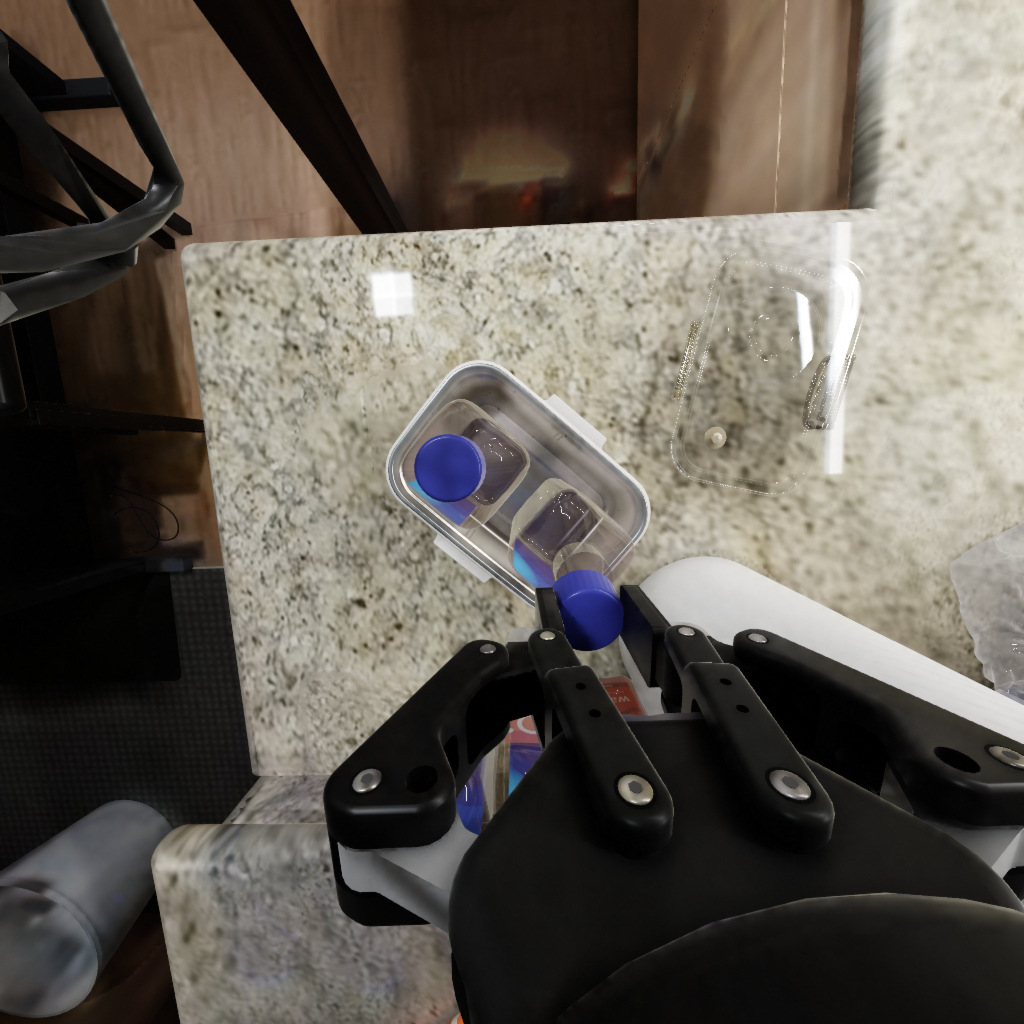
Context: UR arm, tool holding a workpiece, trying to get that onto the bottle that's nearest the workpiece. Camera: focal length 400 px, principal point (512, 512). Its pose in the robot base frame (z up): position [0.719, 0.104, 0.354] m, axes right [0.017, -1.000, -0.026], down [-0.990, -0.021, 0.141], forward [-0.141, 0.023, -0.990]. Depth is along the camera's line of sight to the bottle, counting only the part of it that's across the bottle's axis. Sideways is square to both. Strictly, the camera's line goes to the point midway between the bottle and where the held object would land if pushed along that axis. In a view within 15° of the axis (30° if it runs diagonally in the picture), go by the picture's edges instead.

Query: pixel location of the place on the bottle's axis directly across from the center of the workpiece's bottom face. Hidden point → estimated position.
(585, 582)
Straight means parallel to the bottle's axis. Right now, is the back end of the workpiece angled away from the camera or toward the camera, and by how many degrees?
Away from the camera, 10 degrees
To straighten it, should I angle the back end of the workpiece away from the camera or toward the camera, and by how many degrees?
Toward the camera, 10 degrees
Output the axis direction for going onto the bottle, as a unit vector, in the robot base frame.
[0.00, 0.00, -1.00]
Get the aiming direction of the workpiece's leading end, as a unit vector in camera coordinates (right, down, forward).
[-0.02, -0.31, 0.95]
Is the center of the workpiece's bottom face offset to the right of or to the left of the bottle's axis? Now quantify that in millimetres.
4.9 mm left
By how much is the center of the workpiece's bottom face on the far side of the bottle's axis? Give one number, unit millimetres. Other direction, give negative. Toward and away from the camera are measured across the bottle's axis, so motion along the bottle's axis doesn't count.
7.0
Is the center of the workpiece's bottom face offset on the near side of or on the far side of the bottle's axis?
far side
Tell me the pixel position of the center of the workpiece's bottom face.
(581, 600)
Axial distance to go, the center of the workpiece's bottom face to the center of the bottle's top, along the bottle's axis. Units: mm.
4.6 mm
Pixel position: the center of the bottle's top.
(584, 579)
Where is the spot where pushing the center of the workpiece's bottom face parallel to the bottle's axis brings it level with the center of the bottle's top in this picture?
(580, 597)
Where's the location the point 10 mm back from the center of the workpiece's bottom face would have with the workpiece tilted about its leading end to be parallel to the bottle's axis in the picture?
(585, 609)
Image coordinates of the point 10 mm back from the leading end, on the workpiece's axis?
(586, 613)
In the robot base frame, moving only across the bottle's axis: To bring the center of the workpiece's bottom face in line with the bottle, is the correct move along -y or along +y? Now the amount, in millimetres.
1.4 mm -y
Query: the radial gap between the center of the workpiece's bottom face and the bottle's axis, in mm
8.5
